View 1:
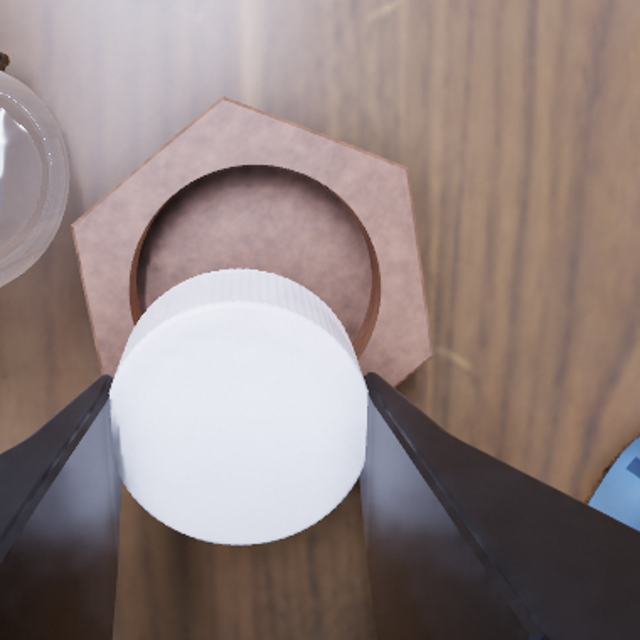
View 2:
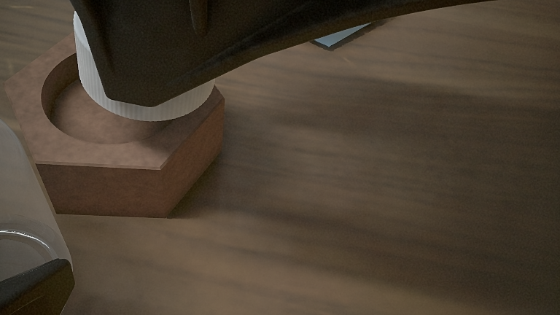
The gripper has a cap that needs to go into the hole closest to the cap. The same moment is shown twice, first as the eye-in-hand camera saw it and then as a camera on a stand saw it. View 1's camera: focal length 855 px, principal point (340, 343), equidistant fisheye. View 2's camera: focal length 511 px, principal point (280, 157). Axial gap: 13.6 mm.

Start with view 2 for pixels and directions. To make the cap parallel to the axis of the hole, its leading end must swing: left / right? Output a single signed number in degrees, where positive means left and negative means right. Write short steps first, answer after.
Leading end at (149, 70)
10 mm back along its center line: (150, 44)
If it were straight, that would be at (146, 43)
The difference has a component of 3.4 px right
At about 3.85 px/mm, that's 3.4 / 3.85 = 0.9 mm
Its tail end leans asin(0.9 / 10) = 5° that way, so its leading end points left
So: -5
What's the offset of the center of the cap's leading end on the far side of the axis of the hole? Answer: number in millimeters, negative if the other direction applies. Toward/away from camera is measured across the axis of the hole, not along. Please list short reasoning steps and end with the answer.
Leading end at (149, 70), hole at (116, 89)
Gap along the axis ≈ 13.6 mm
Pushed straight in, it lands at (152, 103)
Its miss has a component of 17.6 px towards the camera
Scale that way ≈ 2.39 px/mm
Offset = 17.6 / 2.39 = 7.4 mm
So: -7.4
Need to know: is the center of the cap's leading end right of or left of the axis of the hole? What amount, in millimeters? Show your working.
Leading end at (149, 70), hole at (116, 89)
Gap along the axis ≈ 13.6 mm
Pushed straight in, it lands at (152, 103)
Its miss has a component of 34.2 px right
Scale that way ≈ 3.41 px/mm
Offset = 34.2 / 3.41 = 10.0 mm
So: 10.0 mm right
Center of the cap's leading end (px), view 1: (239, 384)
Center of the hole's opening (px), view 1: (255, 292)
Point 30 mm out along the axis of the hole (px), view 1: (258, 330)
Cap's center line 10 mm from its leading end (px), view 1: (239, 409)
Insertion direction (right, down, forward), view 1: [-0.11, -0.23, 0.97]
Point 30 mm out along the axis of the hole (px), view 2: (101, 8)
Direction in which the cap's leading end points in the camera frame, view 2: [-0.22, 0.58, 0.78]
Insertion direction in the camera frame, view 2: [-0.13, 0.60, 0.79]
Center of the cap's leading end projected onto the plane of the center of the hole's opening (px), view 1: (239, 362)
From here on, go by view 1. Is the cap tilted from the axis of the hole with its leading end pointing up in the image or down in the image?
Up
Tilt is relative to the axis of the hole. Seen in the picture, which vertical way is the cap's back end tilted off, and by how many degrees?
Down, 6°
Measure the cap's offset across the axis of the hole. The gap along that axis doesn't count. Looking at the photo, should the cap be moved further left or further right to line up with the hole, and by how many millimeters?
Further right, 3.0 mm
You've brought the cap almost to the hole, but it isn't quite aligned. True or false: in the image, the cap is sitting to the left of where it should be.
True
